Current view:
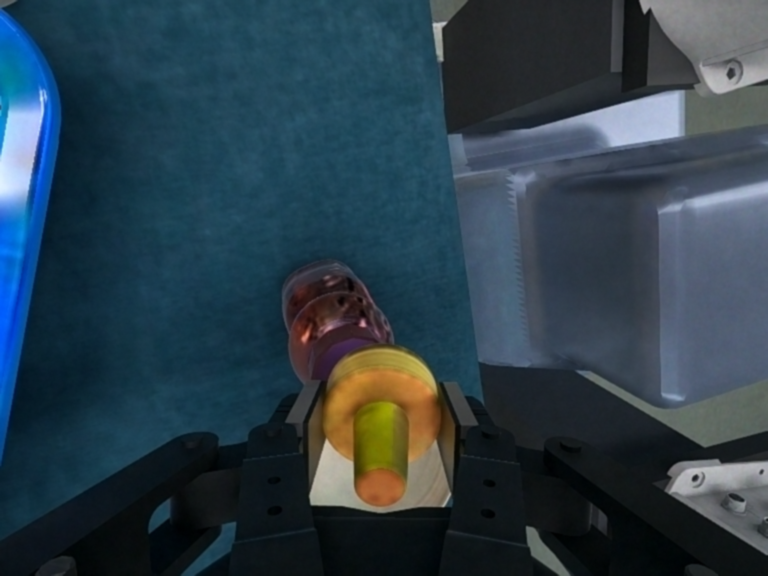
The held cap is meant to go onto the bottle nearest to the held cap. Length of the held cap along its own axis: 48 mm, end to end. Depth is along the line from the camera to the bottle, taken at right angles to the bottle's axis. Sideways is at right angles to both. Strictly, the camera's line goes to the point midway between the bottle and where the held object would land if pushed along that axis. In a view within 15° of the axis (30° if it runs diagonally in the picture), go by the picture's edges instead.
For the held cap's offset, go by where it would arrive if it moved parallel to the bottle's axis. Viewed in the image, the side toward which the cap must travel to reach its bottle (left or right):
Left
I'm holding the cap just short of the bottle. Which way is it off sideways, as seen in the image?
Right.
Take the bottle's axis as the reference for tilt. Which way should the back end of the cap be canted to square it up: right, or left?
It should be canted right.
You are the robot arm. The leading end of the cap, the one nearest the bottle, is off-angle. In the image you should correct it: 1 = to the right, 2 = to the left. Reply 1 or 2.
2
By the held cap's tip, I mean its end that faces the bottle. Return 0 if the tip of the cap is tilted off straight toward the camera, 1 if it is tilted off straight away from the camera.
0
